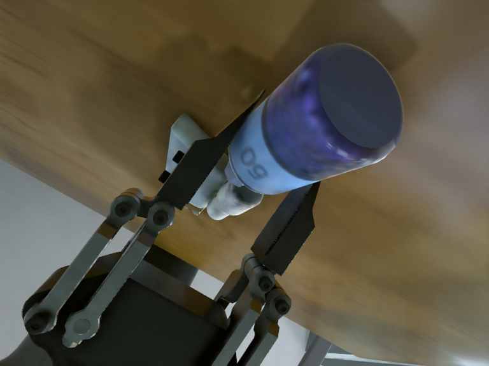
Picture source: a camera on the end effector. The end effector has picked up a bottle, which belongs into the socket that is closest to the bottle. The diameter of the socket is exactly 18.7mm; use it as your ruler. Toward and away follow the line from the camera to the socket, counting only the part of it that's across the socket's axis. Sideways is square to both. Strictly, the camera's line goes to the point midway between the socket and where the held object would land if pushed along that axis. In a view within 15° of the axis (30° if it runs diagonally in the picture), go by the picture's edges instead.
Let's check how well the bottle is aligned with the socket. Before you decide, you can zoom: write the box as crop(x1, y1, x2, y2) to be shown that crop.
crop(200, 100, 330, 230)
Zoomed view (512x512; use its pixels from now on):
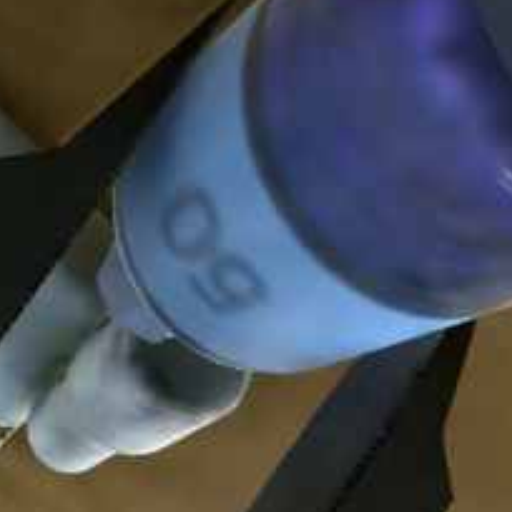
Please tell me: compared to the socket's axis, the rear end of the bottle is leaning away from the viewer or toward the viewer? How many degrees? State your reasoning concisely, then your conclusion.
If it were straight, the bottle would be seen about 36° from end-on
It's seen about 26° from end-on
Its rear end leans 36 - 26 = 10° toward the viewer, so its leading end points away from the viewer
Answer: 10 degrees toward
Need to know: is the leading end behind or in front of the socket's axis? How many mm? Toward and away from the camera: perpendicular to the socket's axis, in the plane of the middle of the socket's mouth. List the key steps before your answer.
Leading end at [152, 285], socket at [193, 349]
Gap along the axis ≈ 4.9 mm
Pushed straight in, it lands at [137, 297]
Its miss has a component of 15.4 px toward the viewer
Scale that way ≈ 5.34 px/mm
Offset = 15.4 / 5.34 = 2.9 mm
Answer: 2.9 mm in front
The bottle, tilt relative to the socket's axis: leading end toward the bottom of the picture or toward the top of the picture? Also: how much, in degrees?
4 degrees up
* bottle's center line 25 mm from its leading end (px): [224, 242]
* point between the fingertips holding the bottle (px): [382, 85]
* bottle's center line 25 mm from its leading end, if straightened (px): [241, 216]
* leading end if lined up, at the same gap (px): [210, 338]
